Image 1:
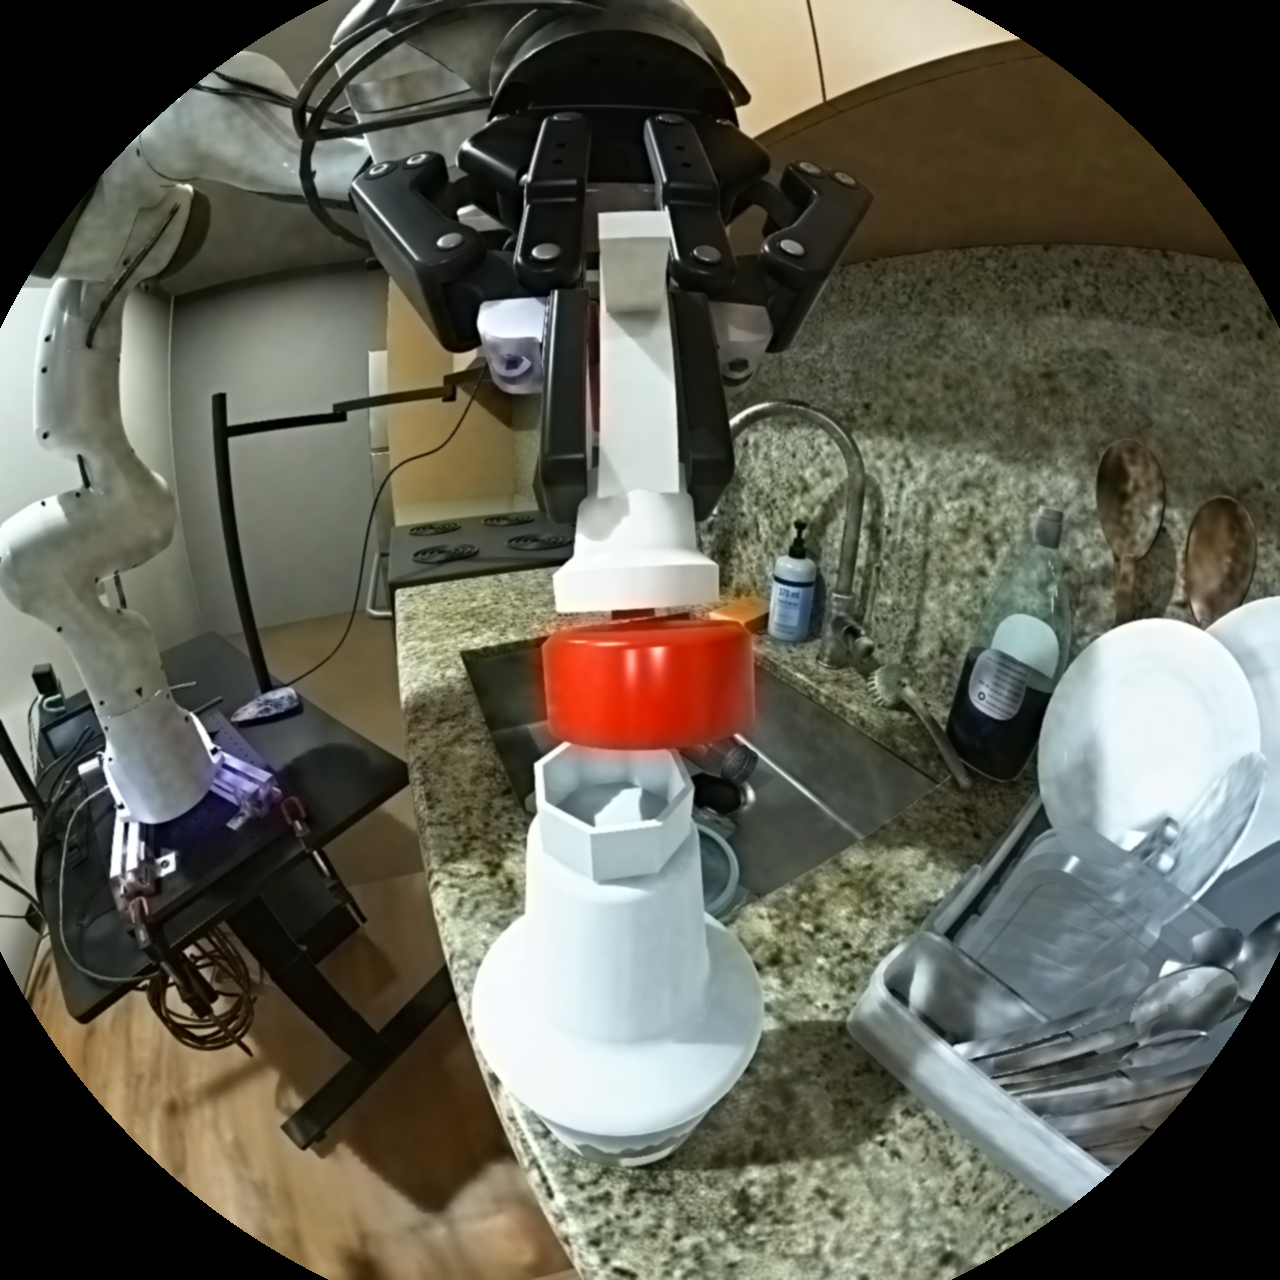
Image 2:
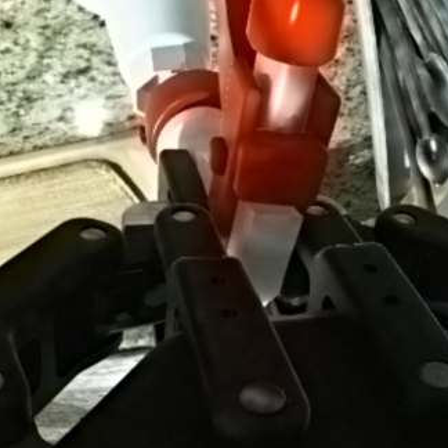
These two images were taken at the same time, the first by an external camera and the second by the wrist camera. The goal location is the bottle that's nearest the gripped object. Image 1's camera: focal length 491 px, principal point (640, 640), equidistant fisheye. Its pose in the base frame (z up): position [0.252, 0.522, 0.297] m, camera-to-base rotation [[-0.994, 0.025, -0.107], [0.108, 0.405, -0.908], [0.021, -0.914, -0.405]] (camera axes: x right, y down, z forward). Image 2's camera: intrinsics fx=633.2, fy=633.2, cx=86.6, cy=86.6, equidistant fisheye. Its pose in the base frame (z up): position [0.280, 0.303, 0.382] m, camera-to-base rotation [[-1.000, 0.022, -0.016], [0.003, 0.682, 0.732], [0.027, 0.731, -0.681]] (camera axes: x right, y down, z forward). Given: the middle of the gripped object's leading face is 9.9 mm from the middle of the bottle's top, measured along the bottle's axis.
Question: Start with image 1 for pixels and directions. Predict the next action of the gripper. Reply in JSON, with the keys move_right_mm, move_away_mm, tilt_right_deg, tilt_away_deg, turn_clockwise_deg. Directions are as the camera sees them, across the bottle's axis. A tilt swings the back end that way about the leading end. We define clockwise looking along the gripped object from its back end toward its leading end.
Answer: {"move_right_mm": -6.3, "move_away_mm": -2.6, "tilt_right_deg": 4, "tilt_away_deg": -19, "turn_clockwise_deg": 0}
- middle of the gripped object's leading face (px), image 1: (651, 719)
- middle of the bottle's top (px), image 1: (612, 776)
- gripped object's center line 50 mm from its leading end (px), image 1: (634, 412)
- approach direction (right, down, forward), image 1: [-0.02, 0.91, 0.41]
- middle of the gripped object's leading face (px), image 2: (195, 115)
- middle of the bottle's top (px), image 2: (171, 97)
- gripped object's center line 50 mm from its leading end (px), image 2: (221, 214)
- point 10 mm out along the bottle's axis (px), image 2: (174, 120)
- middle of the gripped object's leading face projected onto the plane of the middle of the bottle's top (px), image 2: (191, 92)
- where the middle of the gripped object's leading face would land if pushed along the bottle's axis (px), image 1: (649, 766)
